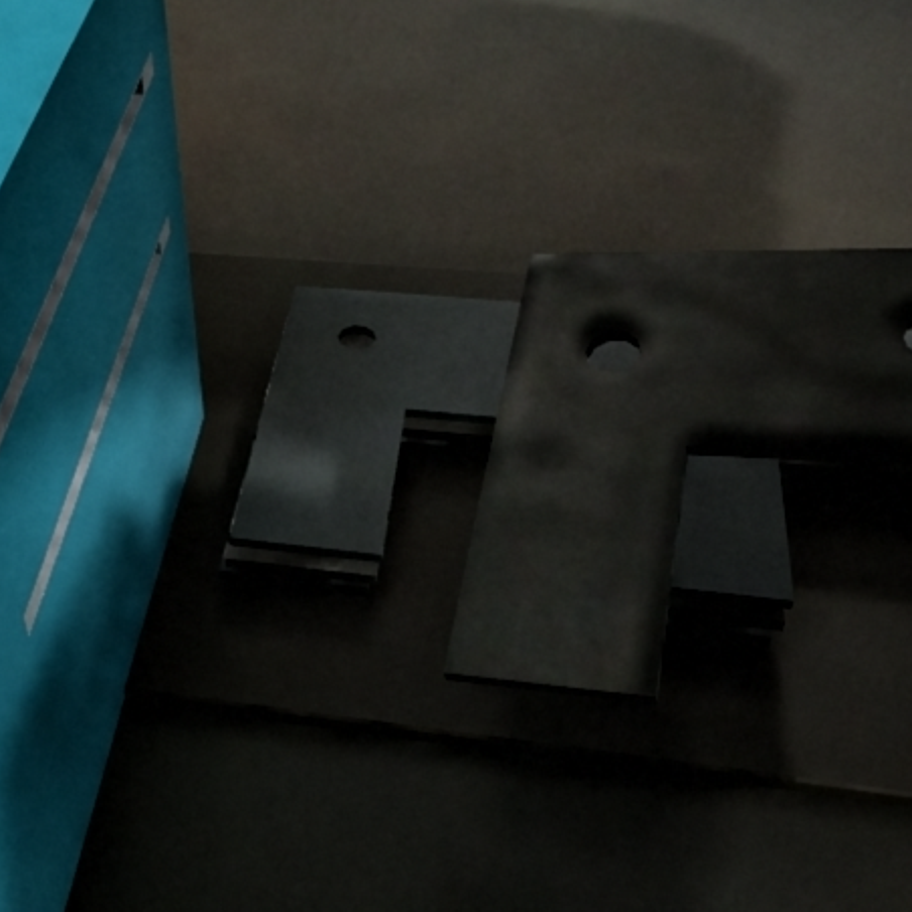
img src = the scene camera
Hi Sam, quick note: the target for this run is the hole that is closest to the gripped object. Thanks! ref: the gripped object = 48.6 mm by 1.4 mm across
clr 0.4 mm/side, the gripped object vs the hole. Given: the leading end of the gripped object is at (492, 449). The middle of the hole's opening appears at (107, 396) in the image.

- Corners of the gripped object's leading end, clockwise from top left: (530, 253), (532, 262), (446, 679), (443, 672)
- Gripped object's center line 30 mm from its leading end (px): (835, 464)
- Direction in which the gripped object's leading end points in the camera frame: [-0.90, -0.04, 0.44]
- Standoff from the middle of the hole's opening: 38 mm
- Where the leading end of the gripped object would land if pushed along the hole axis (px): (112, 414)
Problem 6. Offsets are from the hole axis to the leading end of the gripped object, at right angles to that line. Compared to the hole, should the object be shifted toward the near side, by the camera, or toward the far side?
Toward the near side, 3 mm.
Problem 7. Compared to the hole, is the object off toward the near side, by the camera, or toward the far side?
Toward the far side, 3 mm.
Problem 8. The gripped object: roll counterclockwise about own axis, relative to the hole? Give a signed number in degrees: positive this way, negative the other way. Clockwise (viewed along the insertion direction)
11
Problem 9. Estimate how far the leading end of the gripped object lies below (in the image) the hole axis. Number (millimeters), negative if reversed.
2
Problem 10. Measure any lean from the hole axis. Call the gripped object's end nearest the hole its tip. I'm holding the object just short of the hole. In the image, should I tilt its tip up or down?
Up
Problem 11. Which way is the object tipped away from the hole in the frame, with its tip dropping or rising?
dropping
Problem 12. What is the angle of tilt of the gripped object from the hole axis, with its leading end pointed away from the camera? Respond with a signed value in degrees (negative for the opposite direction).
14
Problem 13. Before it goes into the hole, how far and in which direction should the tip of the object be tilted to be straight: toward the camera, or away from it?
14° toward the camera
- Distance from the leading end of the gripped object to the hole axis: 3 mm
